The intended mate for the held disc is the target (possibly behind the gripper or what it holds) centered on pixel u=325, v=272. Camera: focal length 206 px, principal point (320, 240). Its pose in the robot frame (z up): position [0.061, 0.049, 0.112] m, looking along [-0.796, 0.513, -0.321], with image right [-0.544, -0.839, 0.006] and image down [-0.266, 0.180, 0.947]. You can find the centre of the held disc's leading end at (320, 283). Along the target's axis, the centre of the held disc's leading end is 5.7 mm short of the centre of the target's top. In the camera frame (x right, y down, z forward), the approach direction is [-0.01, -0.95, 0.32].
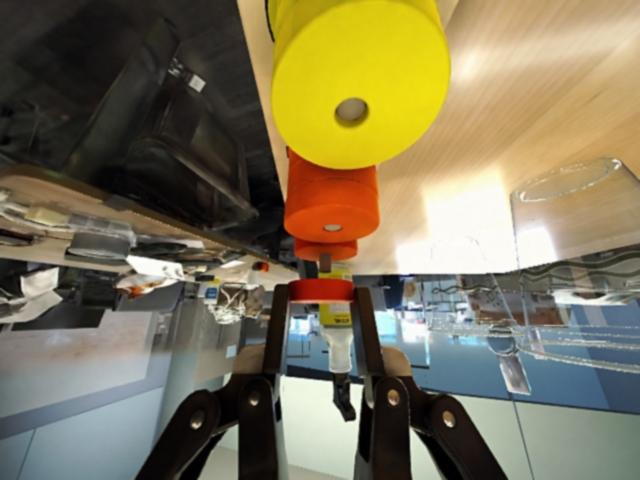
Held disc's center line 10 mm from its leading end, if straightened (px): (320, 301)
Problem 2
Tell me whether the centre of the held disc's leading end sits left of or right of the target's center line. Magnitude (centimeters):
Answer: Left, 0.3 cm
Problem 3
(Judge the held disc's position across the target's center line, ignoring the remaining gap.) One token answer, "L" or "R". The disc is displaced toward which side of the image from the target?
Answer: L
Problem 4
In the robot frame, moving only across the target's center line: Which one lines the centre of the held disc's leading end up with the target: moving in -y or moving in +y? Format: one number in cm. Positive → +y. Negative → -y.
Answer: -0.4
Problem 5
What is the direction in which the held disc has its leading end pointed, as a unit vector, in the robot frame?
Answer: [-0.01, 0.00, -1.00]
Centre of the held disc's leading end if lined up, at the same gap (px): (325, 282)
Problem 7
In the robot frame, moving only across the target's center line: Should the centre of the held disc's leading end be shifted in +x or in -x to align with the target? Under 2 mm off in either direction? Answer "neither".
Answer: neither
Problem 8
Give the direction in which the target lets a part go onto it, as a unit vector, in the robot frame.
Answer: [0.00, 0.00, -1.00]
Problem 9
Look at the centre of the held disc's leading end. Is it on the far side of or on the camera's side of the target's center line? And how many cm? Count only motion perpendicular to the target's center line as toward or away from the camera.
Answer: Hard to tell from this view: probably between 0.6 cm to the camera's side and 0.8 cm to the far side. I'd look again from closer, or from another side.
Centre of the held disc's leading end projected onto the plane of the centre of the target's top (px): (320, 273)
